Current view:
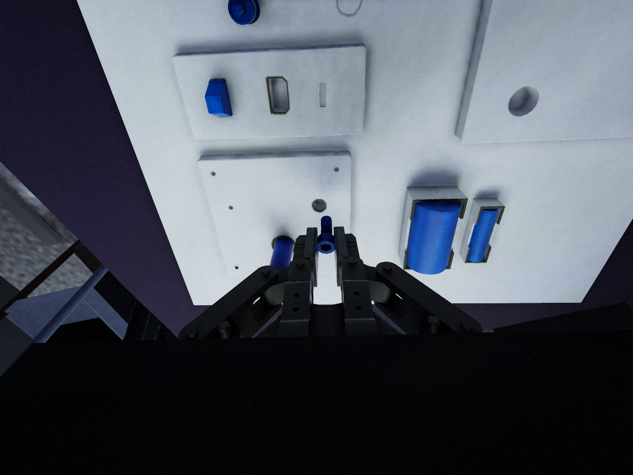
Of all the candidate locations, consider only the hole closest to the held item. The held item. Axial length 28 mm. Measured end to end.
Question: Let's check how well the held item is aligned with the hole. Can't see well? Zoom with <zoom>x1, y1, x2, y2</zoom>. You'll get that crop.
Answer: <zoom>280, 150, 380, 250</zoom>
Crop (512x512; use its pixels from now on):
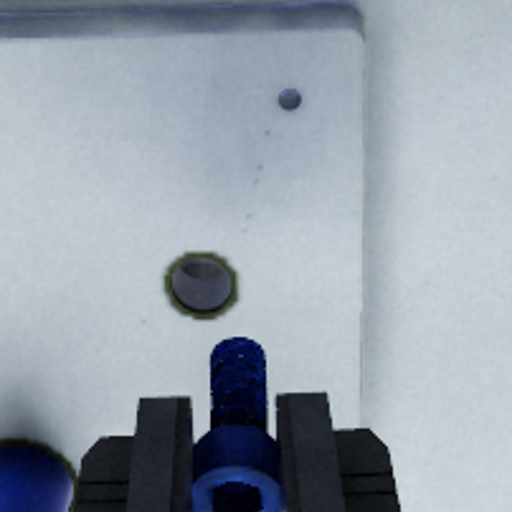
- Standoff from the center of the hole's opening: 20 mm
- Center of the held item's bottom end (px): [237, 355]
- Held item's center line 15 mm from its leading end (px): [237, 429]
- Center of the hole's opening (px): [202, 285]
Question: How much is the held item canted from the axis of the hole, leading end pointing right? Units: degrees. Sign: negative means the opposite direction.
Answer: -1
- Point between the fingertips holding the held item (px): [236, 484]
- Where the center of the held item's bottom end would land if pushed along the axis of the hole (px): [239, 285]
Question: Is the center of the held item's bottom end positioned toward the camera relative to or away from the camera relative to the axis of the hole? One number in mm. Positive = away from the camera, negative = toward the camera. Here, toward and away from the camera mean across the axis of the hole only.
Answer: 0
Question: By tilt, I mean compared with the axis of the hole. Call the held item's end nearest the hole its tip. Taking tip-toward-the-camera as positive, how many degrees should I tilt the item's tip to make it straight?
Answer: -10 degrees
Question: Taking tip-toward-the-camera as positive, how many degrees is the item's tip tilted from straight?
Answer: 10 degrees
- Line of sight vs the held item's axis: 41 degrees
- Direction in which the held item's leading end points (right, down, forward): [0.03, -0.70, 0.71]
